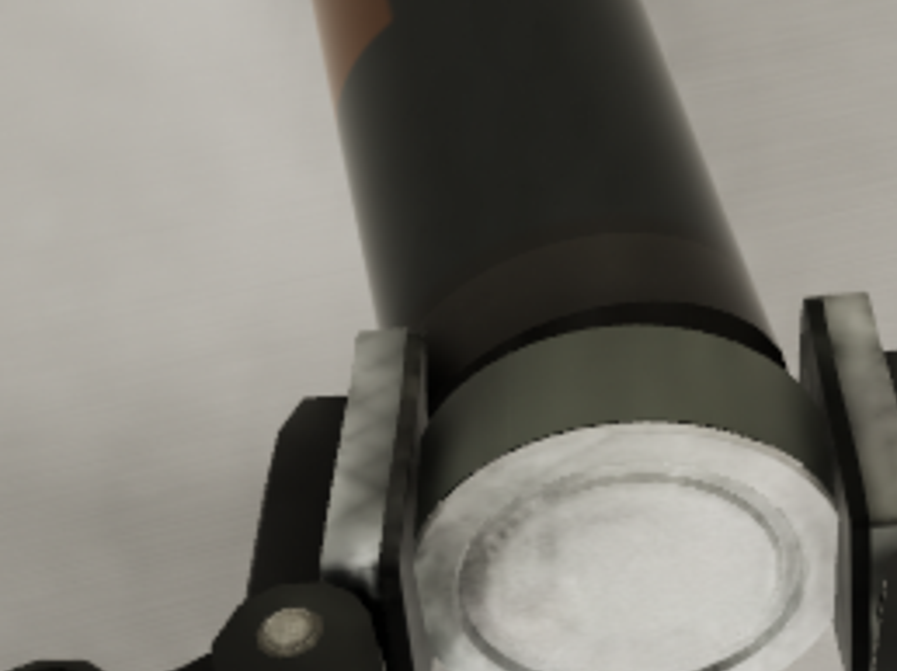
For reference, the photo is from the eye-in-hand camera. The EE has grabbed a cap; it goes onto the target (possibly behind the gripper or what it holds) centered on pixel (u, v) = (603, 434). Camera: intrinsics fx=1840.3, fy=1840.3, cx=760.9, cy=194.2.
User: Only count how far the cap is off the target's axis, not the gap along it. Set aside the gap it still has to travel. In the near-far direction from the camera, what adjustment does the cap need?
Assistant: Move it farther from the camera.

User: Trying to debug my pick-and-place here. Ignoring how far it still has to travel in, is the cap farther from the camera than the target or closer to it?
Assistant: Closer
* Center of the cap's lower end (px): (624, 480)

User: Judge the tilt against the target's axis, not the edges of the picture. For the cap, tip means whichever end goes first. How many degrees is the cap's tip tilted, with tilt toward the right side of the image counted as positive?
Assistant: 9°
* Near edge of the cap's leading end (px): (585, 329)

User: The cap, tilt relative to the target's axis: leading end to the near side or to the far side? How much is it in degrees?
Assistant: Far side, 9 degrees

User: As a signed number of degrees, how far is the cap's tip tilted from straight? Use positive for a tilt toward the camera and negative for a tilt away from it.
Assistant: -9°
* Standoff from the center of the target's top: 10 mm
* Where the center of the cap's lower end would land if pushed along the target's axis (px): (599, 397)
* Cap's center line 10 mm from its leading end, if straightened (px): (650, 566)
